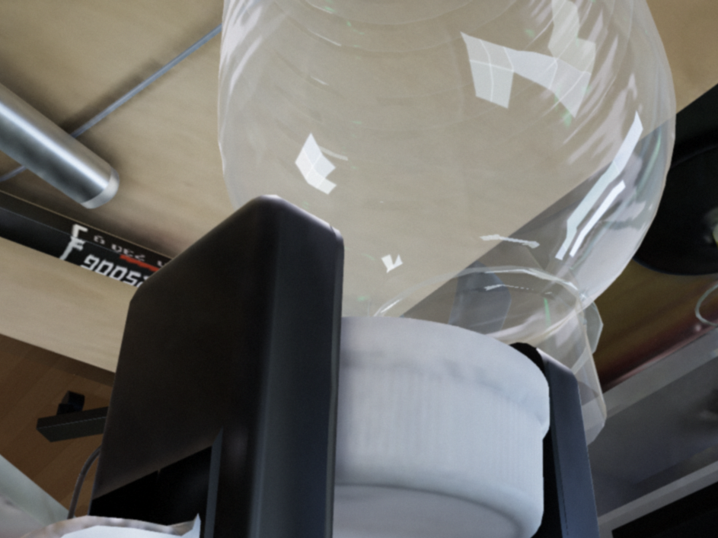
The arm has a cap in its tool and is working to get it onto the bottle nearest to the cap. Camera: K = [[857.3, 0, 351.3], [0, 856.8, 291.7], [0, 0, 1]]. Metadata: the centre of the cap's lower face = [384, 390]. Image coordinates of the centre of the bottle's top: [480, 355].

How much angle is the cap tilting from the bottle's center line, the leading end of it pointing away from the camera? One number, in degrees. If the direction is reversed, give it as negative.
-7
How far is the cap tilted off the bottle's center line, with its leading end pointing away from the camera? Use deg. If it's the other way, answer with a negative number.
-7
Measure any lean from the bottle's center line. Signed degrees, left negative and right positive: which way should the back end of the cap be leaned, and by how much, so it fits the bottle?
+8°
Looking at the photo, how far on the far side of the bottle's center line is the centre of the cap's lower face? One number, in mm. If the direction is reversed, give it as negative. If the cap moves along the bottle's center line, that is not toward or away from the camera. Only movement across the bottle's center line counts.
-17.7
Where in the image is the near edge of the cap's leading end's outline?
[360, 314]
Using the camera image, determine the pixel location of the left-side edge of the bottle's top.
[359, 369]
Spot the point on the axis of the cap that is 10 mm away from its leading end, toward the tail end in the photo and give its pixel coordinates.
[378, 502]
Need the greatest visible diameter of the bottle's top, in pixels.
246
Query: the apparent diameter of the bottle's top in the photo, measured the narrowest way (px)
134
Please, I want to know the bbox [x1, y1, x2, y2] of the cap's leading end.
[224, 314, 547, 446]
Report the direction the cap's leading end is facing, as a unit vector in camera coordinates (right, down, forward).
[0.07, -0.87, 0.50]
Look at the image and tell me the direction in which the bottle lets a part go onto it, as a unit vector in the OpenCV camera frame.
[-0.05, -0.79, 0.62]
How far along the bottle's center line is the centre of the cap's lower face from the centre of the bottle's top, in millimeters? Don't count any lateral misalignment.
14.0 mm
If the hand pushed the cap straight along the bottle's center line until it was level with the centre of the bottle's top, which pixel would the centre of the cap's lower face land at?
[374, 269]
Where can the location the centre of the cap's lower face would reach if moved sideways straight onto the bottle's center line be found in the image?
[499, 467]
